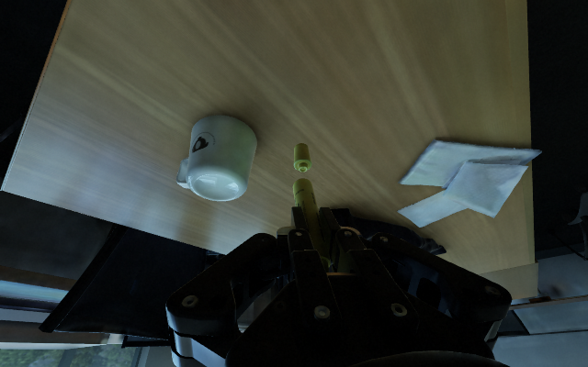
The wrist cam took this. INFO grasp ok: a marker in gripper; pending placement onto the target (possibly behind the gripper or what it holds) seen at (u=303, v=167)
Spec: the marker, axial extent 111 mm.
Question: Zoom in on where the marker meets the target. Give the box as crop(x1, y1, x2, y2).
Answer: crop(250, 140, 350, 240)
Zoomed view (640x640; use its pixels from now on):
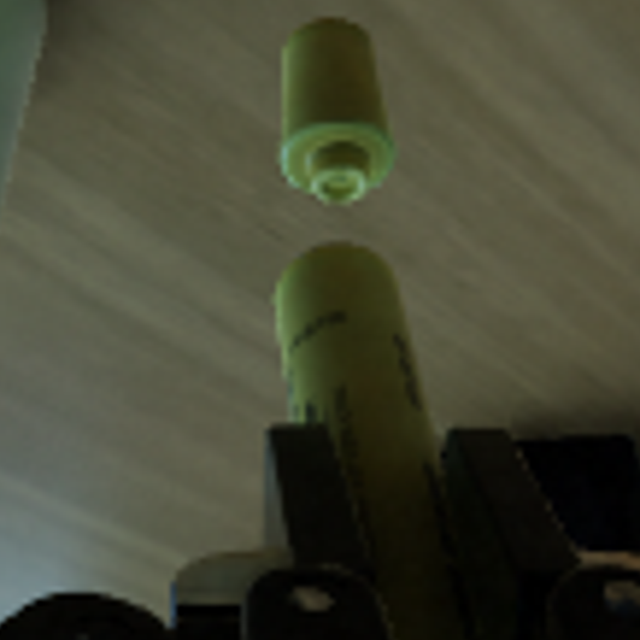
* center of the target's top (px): [340, 176]

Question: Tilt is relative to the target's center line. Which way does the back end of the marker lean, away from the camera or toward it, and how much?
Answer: Toward the camera, 22 degrees.

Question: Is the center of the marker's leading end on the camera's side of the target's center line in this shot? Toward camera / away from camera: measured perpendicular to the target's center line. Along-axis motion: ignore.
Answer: yes

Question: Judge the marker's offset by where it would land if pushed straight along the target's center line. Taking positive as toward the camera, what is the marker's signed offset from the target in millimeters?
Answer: +3.0 mm
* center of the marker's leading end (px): [336, 292]
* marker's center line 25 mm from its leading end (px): [355, 391]
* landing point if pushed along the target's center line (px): [324, 165]
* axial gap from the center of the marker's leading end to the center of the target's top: 24.5 mm

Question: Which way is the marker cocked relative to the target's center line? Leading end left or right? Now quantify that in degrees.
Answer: 3° left

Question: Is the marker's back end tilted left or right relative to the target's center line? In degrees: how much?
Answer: 3° right

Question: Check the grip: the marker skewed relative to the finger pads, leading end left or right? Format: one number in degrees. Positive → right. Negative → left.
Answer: 1
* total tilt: 22°
